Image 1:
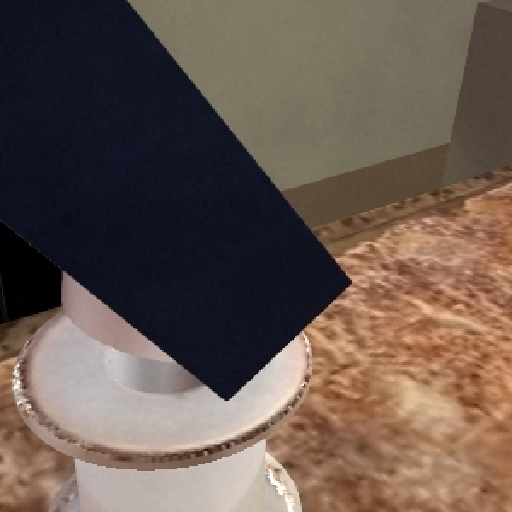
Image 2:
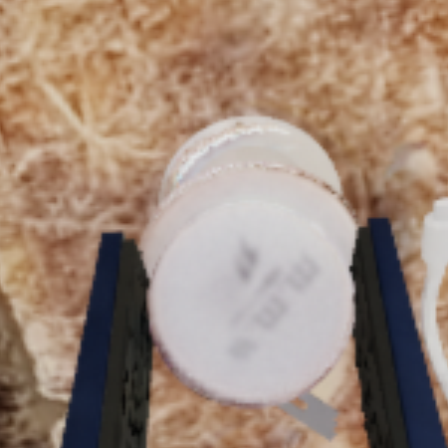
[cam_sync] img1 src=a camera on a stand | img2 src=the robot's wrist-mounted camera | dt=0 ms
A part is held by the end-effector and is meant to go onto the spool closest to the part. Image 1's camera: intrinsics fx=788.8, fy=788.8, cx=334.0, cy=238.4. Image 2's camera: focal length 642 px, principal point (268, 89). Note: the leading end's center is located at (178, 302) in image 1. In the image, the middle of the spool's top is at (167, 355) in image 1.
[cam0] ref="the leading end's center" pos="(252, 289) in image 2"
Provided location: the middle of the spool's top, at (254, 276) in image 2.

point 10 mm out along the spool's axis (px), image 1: (165, 309)
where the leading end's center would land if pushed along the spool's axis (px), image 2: (251, 266)
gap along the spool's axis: 10 mm
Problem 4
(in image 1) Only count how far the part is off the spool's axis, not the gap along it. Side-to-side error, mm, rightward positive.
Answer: 2 mm
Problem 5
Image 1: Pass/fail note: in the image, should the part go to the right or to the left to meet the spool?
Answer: To the left
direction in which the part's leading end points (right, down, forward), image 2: [-0.01, -0.02, 1.00]
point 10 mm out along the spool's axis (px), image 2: (255, 300)
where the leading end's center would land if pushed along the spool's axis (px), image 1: (180, 349)
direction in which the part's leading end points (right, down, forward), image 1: [-0.20, 0.91, 0.37]
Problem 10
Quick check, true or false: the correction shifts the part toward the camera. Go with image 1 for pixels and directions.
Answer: True
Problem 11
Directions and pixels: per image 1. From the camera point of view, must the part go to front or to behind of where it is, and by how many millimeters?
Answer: To front, 1 mm
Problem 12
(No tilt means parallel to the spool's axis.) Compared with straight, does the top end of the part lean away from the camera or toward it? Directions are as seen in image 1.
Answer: away
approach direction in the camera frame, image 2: [-0.05, -0.20, 0.98]
